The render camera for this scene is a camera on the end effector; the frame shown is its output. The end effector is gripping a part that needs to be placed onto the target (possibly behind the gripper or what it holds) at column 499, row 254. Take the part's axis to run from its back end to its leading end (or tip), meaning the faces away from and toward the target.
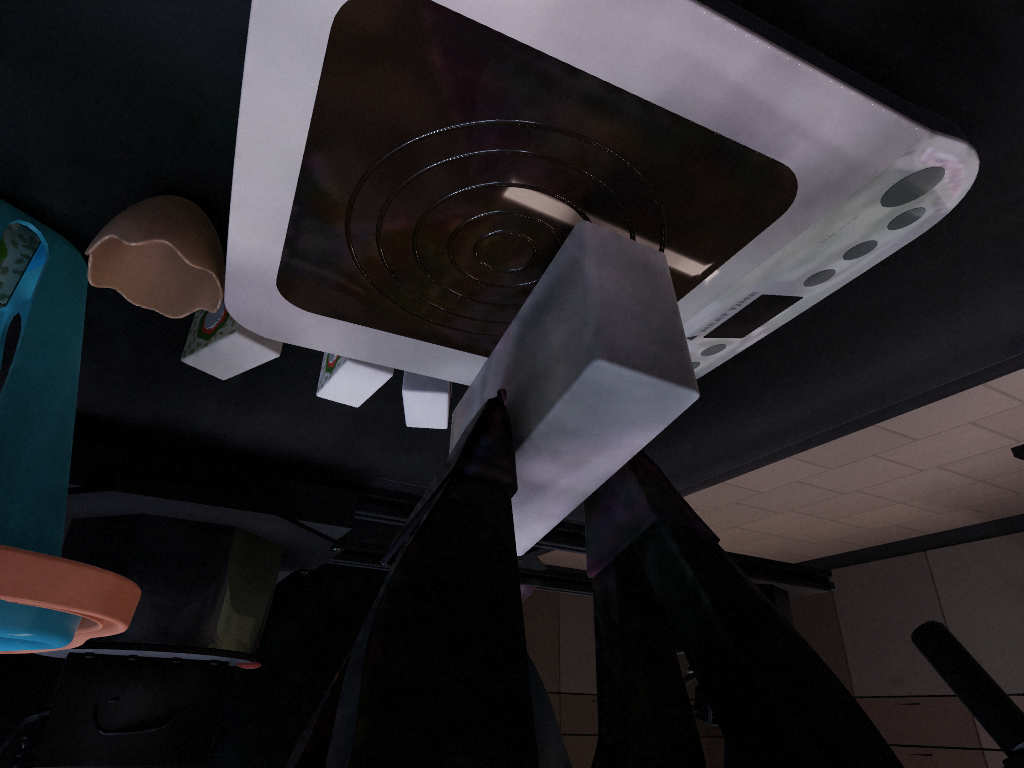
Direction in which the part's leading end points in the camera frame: [0.00, -0.77, 0.64]
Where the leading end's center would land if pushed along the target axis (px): (544, 224)
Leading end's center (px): (544, 344)
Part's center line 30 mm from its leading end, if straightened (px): (545, 466)
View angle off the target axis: 50°
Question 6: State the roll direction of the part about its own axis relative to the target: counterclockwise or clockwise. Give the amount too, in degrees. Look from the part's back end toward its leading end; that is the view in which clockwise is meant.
0°
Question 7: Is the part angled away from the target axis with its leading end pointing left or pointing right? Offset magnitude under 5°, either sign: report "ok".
ok
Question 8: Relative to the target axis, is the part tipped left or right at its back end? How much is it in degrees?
Right, 1°
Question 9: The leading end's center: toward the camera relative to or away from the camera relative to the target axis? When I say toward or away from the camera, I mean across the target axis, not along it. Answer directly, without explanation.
Toward
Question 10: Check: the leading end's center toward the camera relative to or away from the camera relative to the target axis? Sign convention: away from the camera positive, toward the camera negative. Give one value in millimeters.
-12
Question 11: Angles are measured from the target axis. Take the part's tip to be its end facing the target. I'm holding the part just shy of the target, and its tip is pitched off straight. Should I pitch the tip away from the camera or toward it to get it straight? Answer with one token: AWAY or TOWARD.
TOWARD
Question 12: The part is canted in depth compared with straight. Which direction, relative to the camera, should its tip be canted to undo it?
Toward the camera
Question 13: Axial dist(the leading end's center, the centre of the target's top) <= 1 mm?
No
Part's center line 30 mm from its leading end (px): (549, 452)
